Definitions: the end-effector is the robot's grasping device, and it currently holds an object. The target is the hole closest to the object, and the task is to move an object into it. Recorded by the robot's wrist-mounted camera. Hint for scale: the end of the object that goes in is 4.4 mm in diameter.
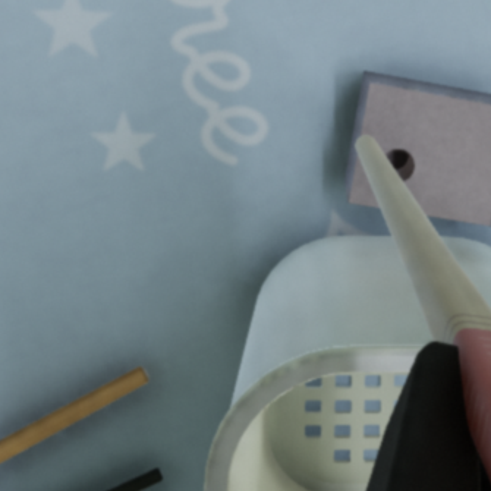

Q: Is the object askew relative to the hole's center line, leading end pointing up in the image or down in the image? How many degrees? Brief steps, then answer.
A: Leading end at x=365, y=145
50 mm back along its center line: x=386, y=183
If it were straight, that would be at x=377, y=183
The difference has a component of 0.6 px down in the image
At about 6.18 px/mm, that's 0.6 / 6.18 = 0.1 mm
Its tail end leans asin(0.1 / 50) = 0° that way
Answer: 0°
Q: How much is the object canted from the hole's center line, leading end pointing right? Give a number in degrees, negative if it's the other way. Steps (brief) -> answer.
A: Leading end at x=365, y=145
50 mm back along its center line: x=386, y=183
If it were straight, that would be at x=377, y=183
The difference has a component of 9.0 px right
At about 6.28 px/mm, that's 9.0 / 6.28 = 1.4 mm
Its tail end leans asin(1.4 / 50) = 2° that way, so its leading end points left
Answer: -2
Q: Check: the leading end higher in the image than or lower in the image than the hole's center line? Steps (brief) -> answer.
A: Leading end at x=365, y=145, hole at x=397, y=165
Gap along the axis ≈ 10.0 mm
Pushed straight in, it lands at x=364, y=139
Its miss has a component of 27.1 px up in the image
Scale that way ≈ 4.88 px/mm
Offset = 27.1 / 4.88 = 5.6 mm
Answer: higher
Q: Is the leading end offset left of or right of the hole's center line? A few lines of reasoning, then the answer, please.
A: Leading end at x=365, y=145, hole at x=397, y=165
Gap along the axis ≈ 10.0 mm
Pushed straight in, it lands at x=364, y=139
Its miss has a component of 33.3 px left
Scale that way ≈ 4.93 px/mm
Offset = 33.3 / 4.93 = 6.8 mm
Answer: left
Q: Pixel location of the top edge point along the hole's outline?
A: x=397, y=148
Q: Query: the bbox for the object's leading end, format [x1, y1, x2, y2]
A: [354, 134, 376, 155]
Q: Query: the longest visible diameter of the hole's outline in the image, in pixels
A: 34
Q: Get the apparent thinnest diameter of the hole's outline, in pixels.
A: 33
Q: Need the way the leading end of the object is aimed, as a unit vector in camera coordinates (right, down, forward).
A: [-0.18, -0.17, 0.97]
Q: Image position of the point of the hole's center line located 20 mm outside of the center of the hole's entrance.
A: x=404, y=180
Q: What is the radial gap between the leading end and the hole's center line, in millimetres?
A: 8.7
